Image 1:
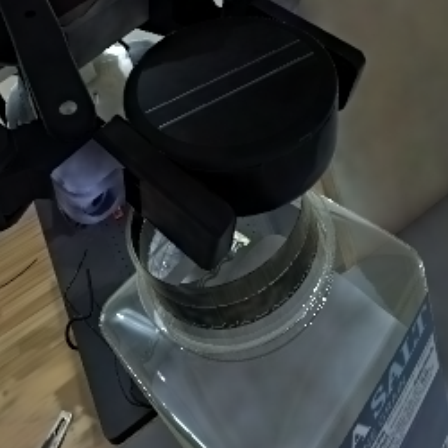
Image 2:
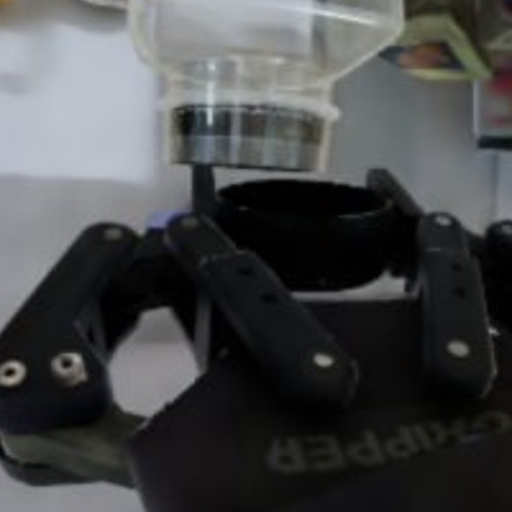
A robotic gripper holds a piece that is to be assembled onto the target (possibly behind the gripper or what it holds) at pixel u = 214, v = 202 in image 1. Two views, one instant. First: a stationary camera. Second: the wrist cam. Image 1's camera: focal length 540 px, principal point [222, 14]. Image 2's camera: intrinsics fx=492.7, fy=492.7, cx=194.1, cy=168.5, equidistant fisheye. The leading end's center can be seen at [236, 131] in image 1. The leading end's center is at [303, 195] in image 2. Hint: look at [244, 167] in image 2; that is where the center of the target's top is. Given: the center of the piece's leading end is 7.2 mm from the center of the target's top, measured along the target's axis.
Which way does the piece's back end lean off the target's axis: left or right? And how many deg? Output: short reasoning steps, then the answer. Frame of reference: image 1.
Leading end at [236, 131]
20 mm back along its center line: [228, 77]
If it were straight, that would be at [215, 75]
The difference has a component of 11.0 px right
At about 3.91 px/mm, that's 11.0 / 3.91 = 2.8 mm
Its back end leans asin(2.8 / 20) = 8° that way, so its leading end points left
=> 8 deg right
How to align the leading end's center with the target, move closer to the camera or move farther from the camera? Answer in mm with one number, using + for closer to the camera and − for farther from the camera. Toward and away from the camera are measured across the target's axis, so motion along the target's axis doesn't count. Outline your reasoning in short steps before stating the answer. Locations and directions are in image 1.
Image 1: leading end at [236, 131], target at [214, 202]
Image 2: leading end at [303, 195], target at [244, 167]
Let g be the gap along the axis, d the offset away from image 1's camera, and s the offset to the right in image 1
s ≈ 12.6 mm
In image 1 it looks 14.1 mm out along the axis: 0.69 g + 0.73 d - 0.05 s = 14.1
In image 2 it looks 7.2 mm out along the axis: 1.0 g - 0.02 d + 0.02 s = 7.2
Solving: g = 7.2 mm, d = 13.4 mm
=> +13.4
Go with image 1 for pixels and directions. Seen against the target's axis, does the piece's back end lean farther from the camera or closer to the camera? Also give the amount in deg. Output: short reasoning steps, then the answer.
Leading end at [236, 131]
20 mm back along its center line: [228, 77]
If it were straight, that would be at [215, 75]
The difference has a component of 5.3 px closer to the camera
At about 2.27 px/mm, that's 5.3 / 2.27 = 2.3 mm
Its back end leans asin(2.3 / 20) = 7° that way, so its leading end points farther from the camera
=> 7 deg closer
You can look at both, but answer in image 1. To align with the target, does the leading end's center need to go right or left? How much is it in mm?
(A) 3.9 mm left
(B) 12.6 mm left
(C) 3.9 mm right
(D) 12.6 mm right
B
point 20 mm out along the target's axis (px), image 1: [190, 148]
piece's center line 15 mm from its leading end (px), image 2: [300, 243]
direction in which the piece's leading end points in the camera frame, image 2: [0.01, -0.99, -0.16]
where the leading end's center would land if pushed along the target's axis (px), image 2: [304, 171]
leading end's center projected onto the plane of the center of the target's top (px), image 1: [243, 150]
